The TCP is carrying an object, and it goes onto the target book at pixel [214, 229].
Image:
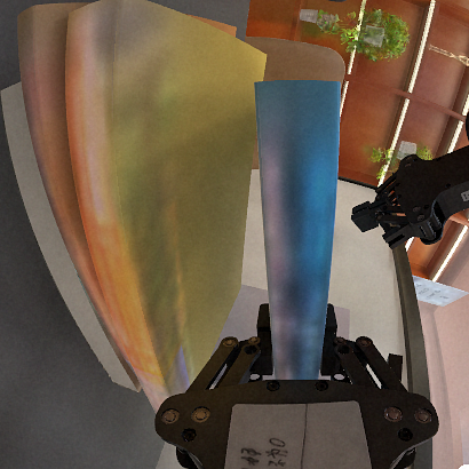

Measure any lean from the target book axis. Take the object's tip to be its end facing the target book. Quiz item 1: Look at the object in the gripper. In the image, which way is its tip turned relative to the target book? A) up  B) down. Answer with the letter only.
B
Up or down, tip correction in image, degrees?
Up 13.3°
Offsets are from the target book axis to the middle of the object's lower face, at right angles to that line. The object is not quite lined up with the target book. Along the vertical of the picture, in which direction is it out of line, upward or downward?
Downward
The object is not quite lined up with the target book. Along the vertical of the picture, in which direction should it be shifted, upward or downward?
Upward
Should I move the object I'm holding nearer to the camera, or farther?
I should move it nearer.
